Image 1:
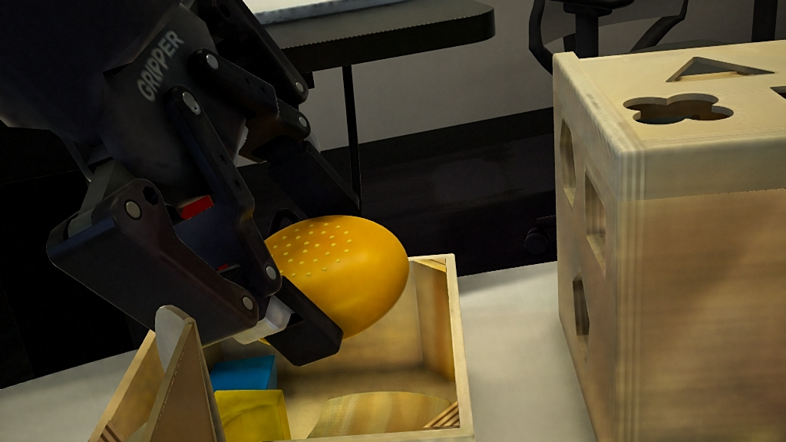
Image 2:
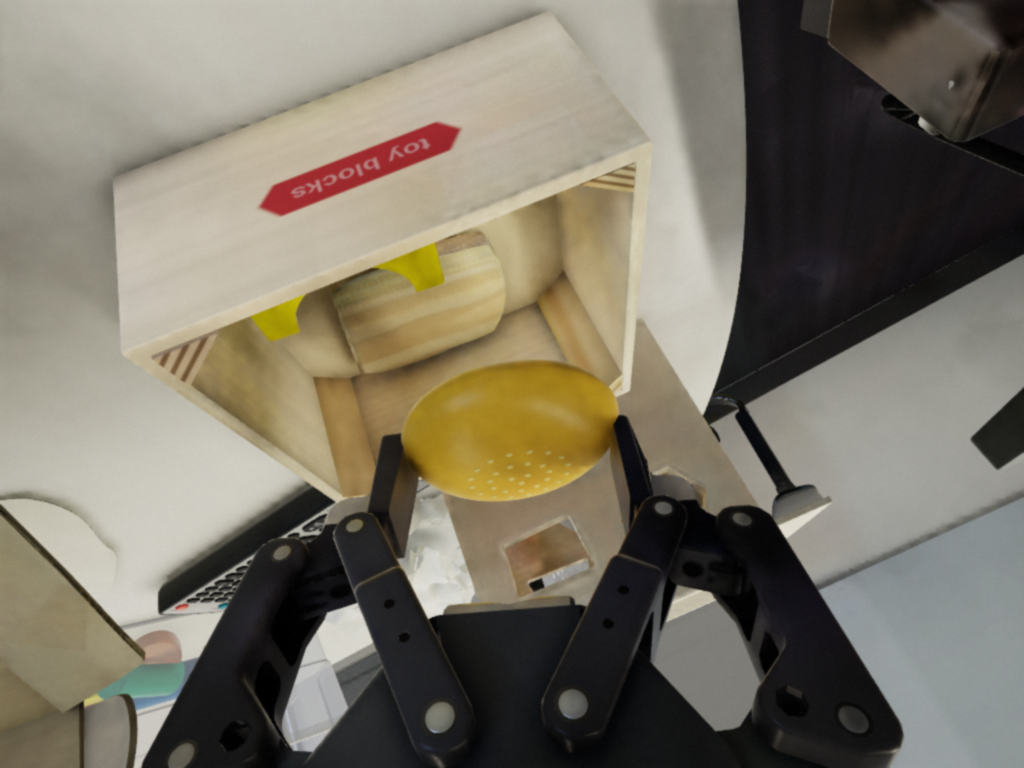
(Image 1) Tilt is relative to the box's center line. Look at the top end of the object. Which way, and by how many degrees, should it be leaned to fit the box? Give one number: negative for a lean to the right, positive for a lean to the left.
-8°

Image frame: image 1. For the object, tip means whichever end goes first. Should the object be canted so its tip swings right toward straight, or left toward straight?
Left

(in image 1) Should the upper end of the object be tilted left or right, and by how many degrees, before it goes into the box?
Right, 8 degrees

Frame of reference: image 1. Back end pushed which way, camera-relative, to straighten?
Away from the camera.

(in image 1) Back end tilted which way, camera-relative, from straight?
Toward the camera.

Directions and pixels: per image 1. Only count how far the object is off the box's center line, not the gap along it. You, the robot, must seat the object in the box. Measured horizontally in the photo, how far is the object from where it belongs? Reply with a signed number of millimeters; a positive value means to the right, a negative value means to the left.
+14 mm

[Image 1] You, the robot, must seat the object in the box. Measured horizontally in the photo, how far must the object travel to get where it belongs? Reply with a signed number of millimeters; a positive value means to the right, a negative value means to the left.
-14 mm

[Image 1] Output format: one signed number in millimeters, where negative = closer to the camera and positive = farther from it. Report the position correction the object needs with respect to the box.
-8
